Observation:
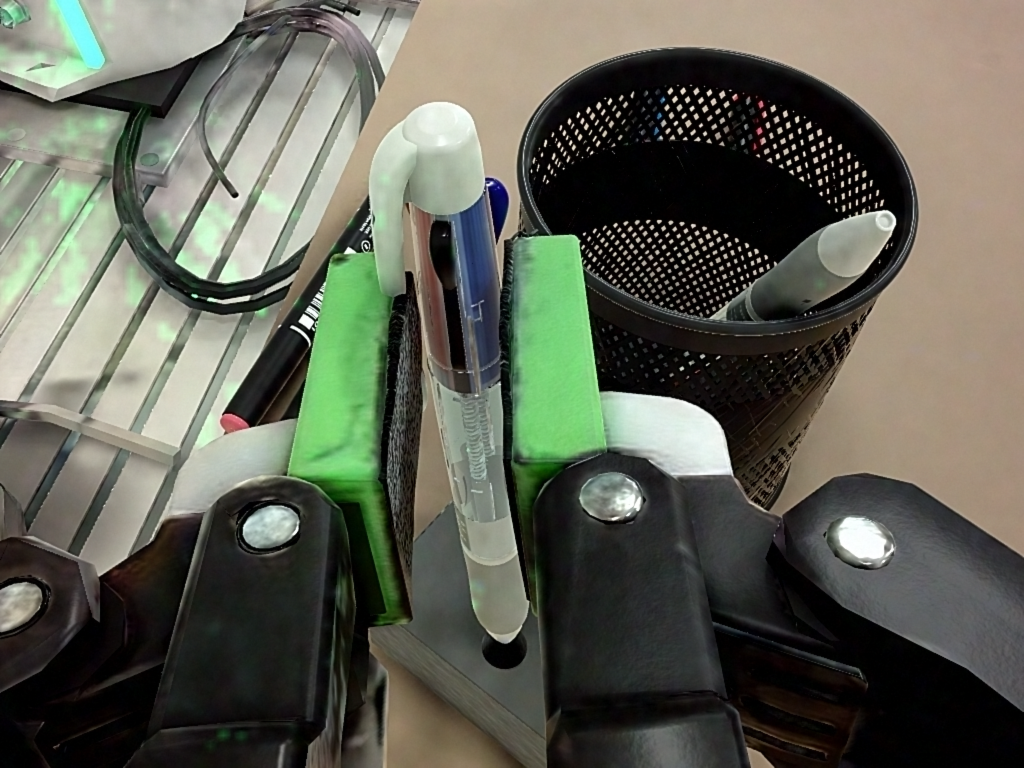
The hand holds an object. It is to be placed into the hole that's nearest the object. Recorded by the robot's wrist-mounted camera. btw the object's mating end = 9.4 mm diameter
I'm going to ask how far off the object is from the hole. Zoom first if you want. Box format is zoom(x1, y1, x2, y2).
zoom(430, 540, 590, 700)
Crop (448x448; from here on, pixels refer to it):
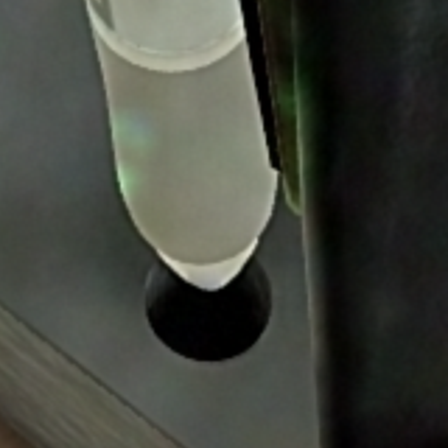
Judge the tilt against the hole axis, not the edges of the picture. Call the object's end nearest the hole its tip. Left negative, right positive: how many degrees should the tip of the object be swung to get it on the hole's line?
-4°
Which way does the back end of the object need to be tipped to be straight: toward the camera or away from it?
The back end needs to be tipped away from the camera.
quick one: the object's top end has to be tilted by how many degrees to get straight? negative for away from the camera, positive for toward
-3°
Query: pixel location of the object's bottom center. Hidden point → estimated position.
(210, 269)
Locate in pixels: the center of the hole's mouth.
(208, 298)
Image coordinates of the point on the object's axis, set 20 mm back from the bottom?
(198, 174)
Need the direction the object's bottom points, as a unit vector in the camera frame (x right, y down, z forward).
[0.04, 0.54, 0.84]
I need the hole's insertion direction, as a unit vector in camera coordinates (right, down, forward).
[-0.04, 0.57, 0.82]
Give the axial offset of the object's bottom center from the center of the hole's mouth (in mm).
6 mm
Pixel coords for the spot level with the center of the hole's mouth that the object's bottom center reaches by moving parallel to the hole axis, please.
(207, 300)
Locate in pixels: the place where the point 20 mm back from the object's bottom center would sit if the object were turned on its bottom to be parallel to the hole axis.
(221, 164)
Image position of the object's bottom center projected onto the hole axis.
(211, 267)
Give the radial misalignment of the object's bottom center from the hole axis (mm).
0 mm
